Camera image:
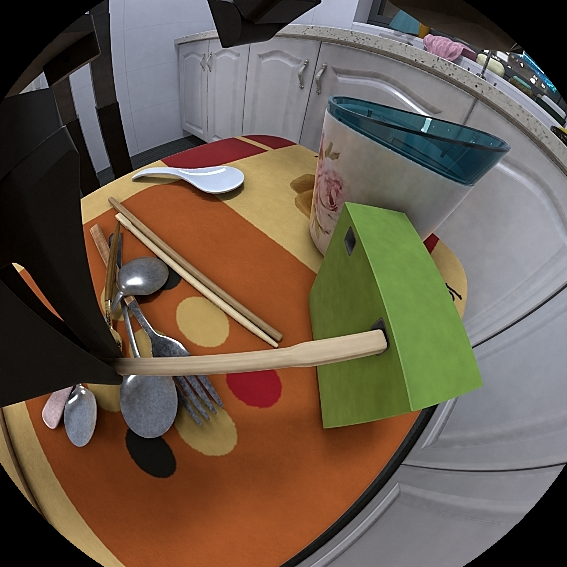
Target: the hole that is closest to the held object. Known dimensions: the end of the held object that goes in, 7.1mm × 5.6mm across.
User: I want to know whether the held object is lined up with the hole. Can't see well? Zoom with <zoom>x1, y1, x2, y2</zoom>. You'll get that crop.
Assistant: <zoom>310, 290, 420, 400</zoom>
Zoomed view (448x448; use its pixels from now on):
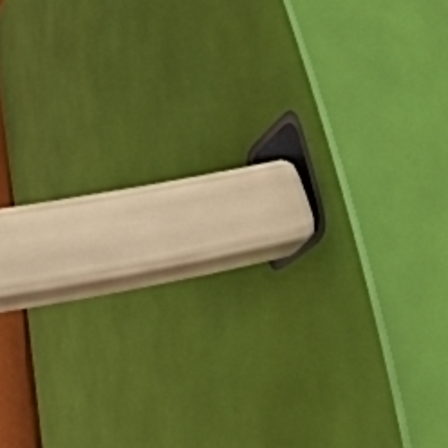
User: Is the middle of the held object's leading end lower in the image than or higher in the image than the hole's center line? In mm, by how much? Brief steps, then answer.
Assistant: Leading end at [297, 205], hole at [283, 191]
Gap along the axis ≈ 0.8 mm
Pushed straight in, it lands at [305, 205]
Its miss has a component of 15.1 px down in the image
Scale that way ≈ 11.96 px/mm
Offset = 15.1 / 11.96 = 1.3 mm
Final answer: 1.3 mm lower
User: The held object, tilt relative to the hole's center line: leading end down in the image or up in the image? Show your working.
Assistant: Leading end at [297, 205]
10 mm back along its center line: [185, 229]
If it were straight, that would be at [190, 212]
The difference has a component of 16.4 px down in the image
At about 12.78 px/mm, that's 16.4 / 12.78 = 1.3 mm
Its back end leans asin(1.3 / 10) = 7° that way, so its leading end points up in the image
Final answer: up
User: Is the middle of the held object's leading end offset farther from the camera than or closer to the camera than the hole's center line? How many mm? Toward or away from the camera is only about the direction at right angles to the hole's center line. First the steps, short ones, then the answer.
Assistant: Leading end at [297, 205], hole at [283, 191]
Gap along the axis ≈ 0.8 mm
Pushed straight in, it lands at [305, 205]
Its miss has a component of 21.4 px closer to the camera
Scale that way ≈ 6.38 px/mm
Offset = 21.4 / 6.38 = 3.4 mm
Final answer: 3.4 mm closer
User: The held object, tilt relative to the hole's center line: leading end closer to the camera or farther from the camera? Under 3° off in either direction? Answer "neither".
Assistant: closer
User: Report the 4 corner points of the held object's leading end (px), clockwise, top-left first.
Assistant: [295, 152], [323, 232], [299, 257], [274, 181]
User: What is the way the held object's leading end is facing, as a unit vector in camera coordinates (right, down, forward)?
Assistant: [0.99, -0.11, 0.06]
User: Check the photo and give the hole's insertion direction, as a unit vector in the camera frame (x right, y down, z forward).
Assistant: [0.99, 0.04, 0.14]
